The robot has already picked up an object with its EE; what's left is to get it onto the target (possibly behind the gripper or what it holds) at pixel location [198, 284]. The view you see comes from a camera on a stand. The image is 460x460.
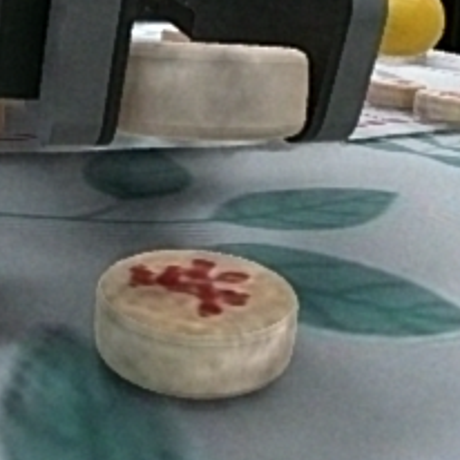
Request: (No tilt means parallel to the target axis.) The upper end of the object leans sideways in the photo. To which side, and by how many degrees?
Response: Left, 3°
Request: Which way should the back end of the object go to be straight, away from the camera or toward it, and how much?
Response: Toward the camera, 7 degrees.
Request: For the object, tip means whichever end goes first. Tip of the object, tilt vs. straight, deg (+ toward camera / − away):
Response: 7°
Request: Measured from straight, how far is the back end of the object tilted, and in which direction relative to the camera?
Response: 7°, away from the camera
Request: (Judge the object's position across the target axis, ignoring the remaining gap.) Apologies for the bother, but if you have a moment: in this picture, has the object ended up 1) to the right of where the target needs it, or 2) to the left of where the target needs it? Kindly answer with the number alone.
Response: 2
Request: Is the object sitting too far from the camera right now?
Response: No
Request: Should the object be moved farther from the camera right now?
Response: Yes
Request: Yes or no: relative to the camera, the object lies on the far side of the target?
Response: No
